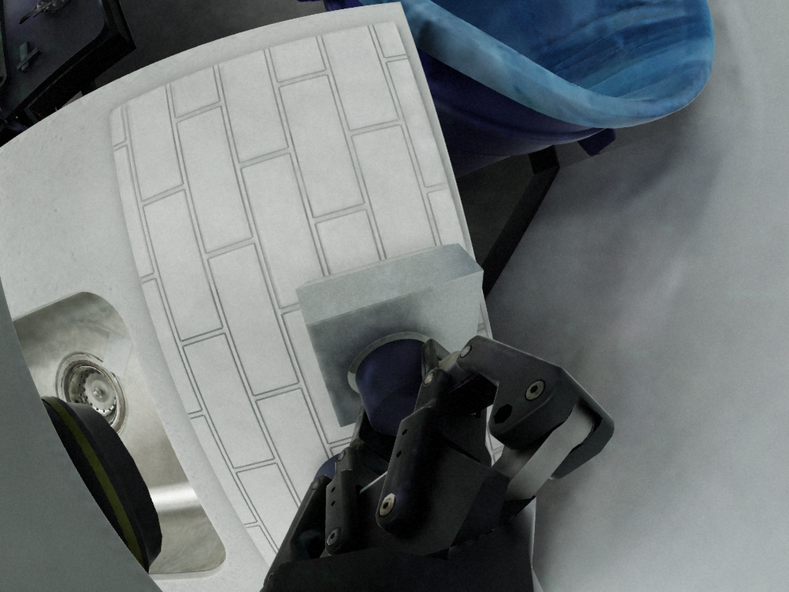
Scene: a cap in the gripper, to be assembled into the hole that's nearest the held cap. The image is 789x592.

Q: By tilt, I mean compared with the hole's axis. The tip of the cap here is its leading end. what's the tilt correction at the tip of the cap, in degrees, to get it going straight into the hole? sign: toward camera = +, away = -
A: +3°

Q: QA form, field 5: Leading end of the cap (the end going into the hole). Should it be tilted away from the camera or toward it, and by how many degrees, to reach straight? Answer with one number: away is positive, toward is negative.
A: -3°
